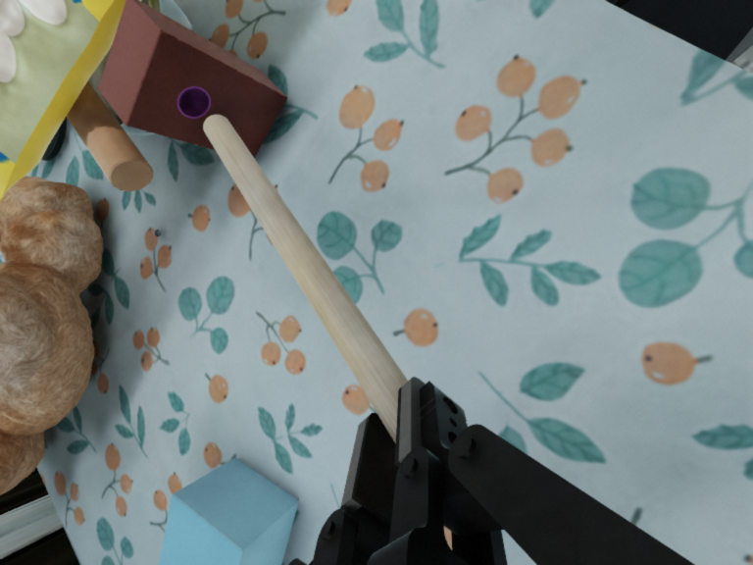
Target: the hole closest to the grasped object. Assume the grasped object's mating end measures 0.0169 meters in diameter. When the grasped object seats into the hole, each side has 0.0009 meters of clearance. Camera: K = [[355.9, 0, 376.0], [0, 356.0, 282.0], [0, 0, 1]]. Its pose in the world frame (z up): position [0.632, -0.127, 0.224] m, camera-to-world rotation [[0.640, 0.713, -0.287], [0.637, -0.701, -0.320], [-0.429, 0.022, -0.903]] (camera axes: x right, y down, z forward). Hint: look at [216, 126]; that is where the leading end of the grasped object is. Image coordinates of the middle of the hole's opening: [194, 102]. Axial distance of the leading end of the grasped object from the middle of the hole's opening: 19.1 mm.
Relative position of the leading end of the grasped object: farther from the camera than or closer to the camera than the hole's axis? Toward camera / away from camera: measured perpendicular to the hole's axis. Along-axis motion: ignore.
Farther

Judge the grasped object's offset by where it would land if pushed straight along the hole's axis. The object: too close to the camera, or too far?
Too far

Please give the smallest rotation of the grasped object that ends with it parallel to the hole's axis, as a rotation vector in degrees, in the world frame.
[0, 11, 1]

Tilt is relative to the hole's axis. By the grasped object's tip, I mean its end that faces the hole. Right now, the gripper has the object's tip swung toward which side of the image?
Right

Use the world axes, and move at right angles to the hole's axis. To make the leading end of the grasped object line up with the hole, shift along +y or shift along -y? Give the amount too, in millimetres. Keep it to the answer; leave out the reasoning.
+y, 1.8 mm

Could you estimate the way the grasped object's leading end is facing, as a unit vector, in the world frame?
[-0.98, 0.02, -0.18]

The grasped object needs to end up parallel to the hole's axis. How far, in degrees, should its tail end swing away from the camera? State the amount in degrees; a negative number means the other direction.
9

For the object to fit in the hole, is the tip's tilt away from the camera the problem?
Yes

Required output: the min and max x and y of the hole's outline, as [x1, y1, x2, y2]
[179, 88, 208, 116]

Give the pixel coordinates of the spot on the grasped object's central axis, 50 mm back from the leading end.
[246, 171]

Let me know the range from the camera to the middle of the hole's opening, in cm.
28.0 cm

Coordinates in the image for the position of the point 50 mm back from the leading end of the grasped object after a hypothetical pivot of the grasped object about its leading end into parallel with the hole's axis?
[259, 175]

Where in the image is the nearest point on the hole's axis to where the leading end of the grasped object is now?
[209, 120]

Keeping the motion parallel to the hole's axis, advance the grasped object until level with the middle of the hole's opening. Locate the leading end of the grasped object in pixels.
[201, 109]
